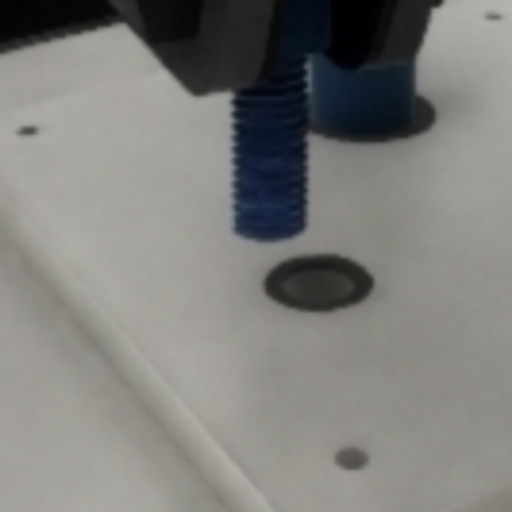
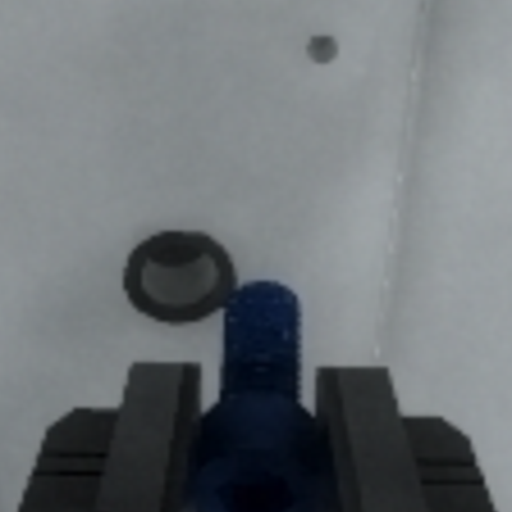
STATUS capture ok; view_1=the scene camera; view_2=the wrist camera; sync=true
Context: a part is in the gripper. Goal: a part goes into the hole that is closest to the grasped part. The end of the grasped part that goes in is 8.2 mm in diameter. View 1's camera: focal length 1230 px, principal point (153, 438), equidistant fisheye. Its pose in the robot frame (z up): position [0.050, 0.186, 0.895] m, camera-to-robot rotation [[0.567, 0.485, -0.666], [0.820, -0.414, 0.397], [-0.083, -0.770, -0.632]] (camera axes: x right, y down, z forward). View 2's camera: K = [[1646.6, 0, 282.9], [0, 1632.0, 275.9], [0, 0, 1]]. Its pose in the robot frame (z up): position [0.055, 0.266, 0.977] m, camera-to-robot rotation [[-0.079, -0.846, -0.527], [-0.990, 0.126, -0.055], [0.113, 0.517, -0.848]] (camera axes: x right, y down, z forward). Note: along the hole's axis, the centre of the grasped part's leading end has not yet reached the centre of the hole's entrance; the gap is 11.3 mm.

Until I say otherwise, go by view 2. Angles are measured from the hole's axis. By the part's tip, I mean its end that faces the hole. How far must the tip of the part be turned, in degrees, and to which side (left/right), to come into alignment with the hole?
8 degrees, left
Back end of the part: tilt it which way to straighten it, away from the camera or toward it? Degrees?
Toward the camera, 6°
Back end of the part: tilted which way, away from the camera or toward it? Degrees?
Away from the camera, 6°
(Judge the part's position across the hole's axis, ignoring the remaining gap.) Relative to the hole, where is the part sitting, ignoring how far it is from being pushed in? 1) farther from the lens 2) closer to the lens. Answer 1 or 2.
2
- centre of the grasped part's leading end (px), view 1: (270, 229)
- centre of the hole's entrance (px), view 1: (318, 282)
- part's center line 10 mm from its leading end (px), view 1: (270, 141)
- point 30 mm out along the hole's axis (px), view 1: (314, 45)
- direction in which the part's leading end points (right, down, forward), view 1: [0.03, 0.87, 0.49]
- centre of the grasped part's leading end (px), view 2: (262, 306)
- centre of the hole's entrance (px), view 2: (179, 278)
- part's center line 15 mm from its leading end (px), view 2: (258, 400)
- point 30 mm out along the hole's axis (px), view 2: (197, 433)
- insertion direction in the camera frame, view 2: [-0.11, -0.52, 0.85]
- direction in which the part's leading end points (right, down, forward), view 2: [0.02, -0.62, 0.78]
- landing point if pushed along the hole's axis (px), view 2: (252, 254)
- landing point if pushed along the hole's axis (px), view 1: (273, 315)
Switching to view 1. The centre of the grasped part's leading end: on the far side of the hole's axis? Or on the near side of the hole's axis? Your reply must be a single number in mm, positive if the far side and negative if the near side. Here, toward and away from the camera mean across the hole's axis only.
-7
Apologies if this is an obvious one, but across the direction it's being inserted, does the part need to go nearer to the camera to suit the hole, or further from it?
further
